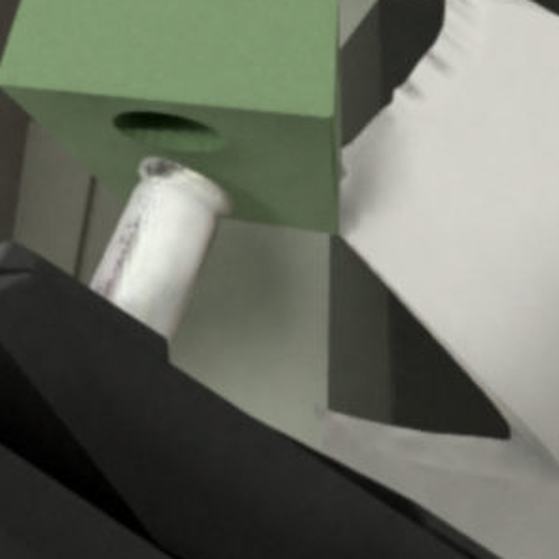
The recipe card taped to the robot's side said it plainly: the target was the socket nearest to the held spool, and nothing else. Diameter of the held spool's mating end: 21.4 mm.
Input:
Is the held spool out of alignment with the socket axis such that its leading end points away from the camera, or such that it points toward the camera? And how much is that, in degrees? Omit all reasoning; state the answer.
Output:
Toward, 3 degrees

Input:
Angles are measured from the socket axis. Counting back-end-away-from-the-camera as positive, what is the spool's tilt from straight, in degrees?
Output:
3 degrees

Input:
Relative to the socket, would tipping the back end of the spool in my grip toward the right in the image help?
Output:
Yes

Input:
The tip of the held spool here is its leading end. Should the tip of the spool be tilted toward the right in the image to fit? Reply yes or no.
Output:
no

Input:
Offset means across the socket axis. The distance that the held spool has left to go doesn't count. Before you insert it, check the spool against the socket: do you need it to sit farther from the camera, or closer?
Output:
Closer

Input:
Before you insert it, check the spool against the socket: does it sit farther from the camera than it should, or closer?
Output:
Farther

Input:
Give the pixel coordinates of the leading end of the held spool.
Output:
(188, 178)

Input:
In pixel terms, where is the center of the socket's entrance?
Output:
(168, 132)

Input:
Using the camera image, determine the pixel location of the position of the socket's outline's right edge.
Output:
(225, 143)

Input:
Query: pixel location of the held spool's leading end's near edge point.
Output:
(190, 168)

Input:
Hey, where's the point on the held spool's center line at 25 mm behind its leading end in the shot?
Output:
(139, 297)

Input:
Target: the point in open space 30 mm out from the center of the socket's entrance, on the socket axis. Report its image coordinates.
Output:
(140, 297)

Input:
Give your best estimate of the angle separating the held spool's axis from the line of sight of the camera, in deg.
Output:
80 degrees

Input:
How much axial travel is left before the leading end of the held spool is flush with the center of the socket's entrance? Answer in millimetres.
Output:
4.7 mm

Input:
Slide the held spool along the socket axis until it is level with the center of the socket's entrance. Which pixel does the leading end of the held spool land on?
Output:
(192, 156)

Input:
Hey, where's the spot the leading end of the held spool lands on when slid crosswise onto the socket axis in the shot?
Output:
(164, 155)

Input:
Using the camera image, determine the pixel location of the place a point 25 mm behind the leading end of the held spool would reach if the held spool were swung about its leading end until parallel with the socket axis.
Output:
(169, 308)
